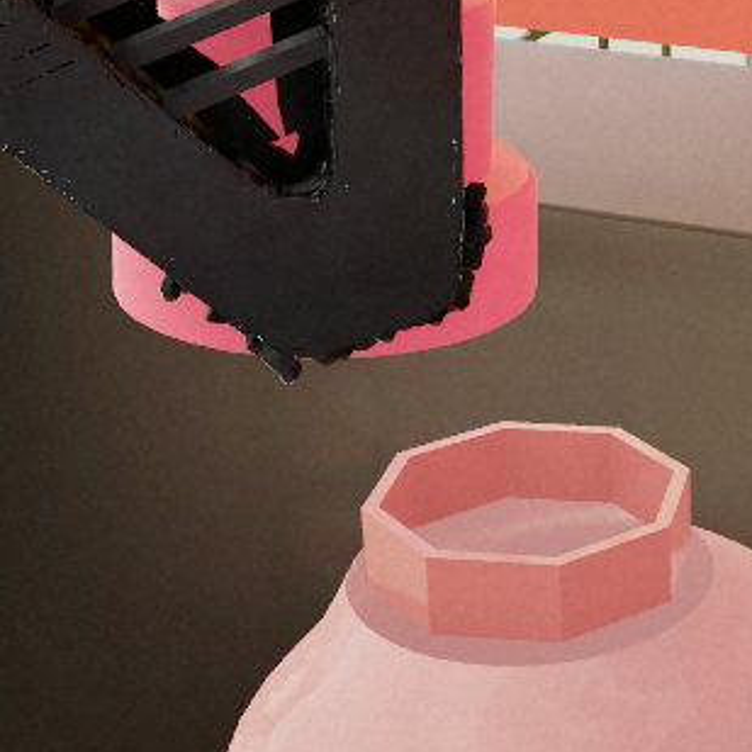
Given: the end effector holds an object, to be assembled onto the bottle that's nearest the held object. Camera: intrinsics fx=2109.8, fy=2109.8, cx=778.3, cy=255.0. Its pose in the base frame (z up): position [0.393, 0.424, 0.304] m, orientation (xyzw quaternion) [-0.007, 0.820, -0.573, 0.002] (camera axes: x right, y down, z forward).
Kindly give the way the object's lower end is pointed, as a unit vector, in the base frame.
[0.06, 0.02, -1.00]
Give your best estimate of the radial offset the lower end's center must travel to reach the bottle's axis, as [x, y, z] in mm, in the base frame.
[-16.4, -3.5, 0.0]
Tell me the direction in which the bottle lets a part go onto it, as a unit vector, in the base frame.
[0.00, 0.00, -1.00]
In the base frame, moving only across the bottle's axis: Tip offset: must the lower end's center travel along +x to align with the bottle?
no
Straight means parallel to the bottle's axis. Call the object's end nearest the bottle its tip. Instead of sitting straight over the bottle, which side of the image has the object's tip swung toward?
Left
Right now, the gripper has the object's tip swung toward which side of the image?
Left
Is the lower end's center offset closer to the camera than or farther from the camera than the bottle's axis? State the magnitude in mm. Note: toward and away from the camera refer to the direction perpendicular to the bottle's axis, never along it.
0.4 mm closer
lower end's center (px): (329, 280)
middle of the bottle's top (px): (529, 488)
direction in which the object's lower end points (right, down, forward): [-0.07, 0.94, 0.33]
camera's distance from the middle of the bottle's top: 19.9 cm
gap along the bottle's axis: 21.9 mm
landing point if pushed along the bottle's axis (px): (345, 503)
